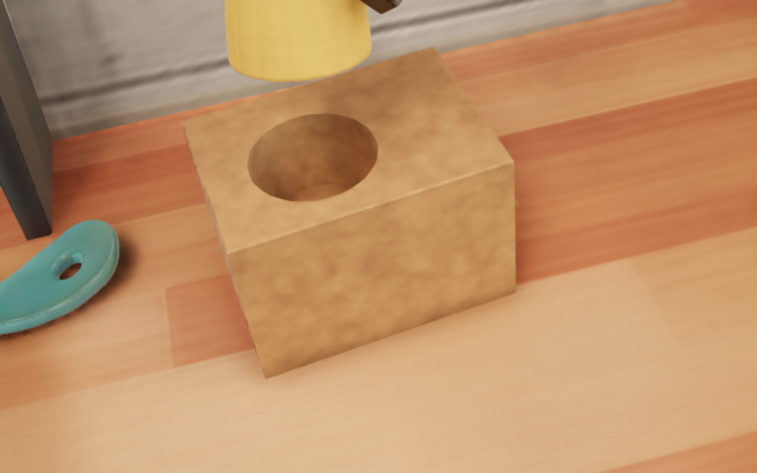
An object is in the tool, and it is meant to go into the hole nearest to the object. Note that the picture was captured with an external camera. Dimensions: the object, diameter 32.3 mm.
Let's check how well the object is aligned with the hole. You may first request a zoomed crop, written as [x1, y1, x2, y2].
[70, 0, 460, 390]
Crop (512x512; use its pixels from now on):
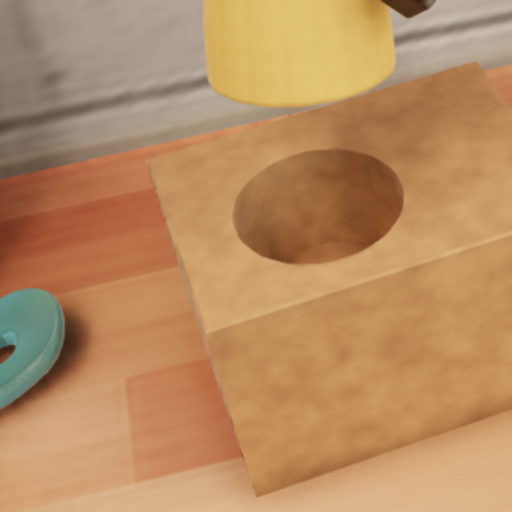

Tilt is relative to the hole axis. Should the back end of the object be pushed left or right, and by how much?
Left, 4°

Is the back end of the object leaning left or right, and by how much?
Right, 4°

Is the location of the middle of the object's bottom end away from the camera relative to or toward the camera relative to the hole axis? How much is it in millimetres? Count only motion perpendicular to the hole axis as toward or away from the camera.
2.6 mm toward

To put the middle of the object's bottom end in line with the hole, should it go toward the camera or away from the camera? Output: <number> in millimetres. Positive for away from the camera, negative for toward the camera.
2.6

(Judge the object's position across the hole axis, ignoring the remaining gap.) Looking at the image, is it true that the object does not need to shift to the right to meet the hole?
Yes

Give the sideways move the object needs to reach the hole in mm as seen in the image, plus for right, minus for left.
-1.9 mm

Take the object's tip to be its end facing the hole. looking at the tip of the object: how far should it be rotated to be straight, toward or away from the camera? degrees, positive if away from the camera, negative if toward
+13°

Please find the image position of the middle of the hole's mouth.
[318, 204]

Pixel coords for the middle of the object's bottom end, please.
[302, 71]

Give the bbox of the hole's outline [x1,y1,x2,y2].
[233, 149, 403, 264]

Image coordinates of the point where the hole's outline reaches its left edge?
[232, 220]

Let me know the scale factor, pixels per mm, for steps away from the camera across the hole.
3.4

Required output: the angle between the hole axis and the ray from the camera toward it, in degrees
50

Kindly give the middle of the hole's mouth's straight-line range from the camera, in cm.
25.5 cm

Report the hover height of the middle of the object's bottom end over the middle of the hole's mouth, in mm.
32.3

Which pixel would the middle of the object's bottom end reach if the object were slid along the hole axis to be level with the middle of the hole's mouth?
[329, 210]
